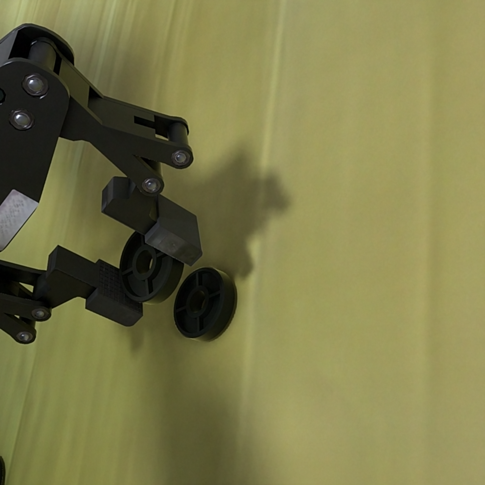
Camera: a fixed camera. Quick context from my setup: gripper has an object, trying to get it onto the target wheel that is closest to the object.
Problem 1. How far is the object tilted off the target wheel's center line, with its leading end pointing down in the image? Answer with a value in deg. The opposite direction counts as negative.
-6
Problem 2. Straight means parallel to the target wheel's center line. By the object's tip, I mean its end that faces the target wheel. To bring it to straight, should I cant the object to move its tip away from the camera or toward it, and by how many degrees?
Tip toward the camera, 6°
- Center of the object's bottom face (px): [157, 265]
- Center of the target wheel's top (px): [197, 301]
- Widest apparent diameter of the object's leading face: 79 px
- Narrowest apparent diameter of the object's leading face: 52 px
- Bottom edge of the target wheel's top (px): [184, 336]
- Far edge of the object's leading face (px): [134, 257]
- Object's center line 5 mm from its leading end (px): [146, 262]
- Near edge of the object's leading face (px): [183, 273]
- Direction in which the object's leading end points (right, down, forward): [0.65, 0.20, 0.73]
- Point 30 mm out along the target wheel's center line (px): [131, 278]
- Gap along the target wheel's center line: 22.1 mm
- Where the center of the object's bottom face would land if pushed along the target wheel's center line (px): [204, 283]
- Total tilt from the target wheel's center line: 8°
